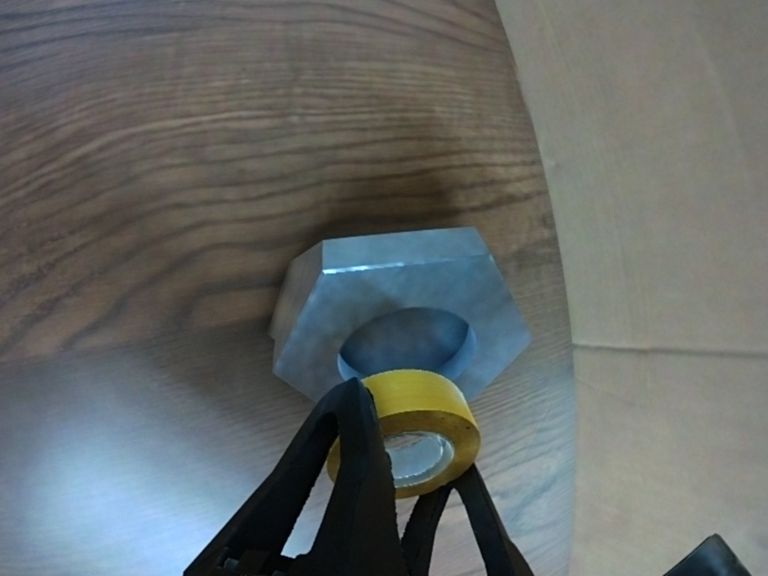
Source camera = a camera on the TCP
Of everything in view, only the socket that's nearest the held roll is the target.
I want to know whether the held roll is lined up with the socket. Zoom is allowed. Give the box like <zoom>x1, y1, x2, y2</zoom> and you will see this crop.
<zoom>270, 210, 560, 500</zoom>
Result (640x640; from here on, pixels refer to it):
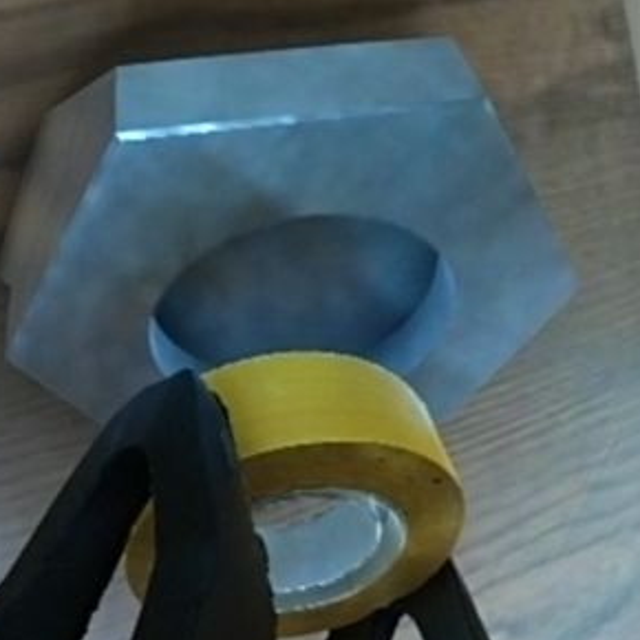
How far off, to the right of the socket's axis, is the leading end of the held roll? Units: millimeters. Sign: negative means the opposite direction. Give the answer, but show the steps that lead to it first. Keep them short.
Leading end at [277, 468], socket at [304, 328]
Gap along the axis ≈ 29.9 mm
Pushed straight in, it lands at [255, 336]
Its miss has a component of 50.0 px to the left
Scale that way ≈ 5.17 px/mm
Offset = 50.0 / 5.17 = 9.7 mm
Final answer: -9.7
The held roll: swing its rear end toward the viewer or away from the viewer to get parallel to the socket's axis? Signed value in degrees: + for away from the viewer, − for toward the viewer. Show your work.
If it were straight, the held roll would be seen about 60° from end-on
It's seen about 51° from end-on
Its rear end leans 60 - 51 = 9° toward the viewer, so its leading end points away from the viewer
Final answer: 9
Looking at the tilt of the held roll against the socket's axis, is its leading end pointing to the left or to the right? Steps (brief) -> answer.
Leading end at [277, 468]
10 mm back along its center line: [288, 513]
If it were straight, that would be at [285, 519]
The difference has a component of 3.9 px to the right
At about 6.1 px/mm, that's 3.9 / 6.1 = 0.6 mm
Its rear end leans asin(0.6 / 10) = 3° that way, so its leading end points to the left
Final answer: left
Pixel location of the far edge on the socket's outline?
[317, 412]
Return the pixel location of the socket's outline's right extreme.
[454, 297]
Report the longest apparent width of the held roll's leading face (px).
315
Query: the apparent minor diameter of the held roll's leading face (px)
201
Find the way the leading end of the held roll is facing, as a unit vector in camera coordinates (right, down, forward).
[-0.16, -0.49, 0.86]
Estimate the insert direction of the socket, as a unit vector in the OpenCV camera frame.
[-0.12, -0.64, 0.76]
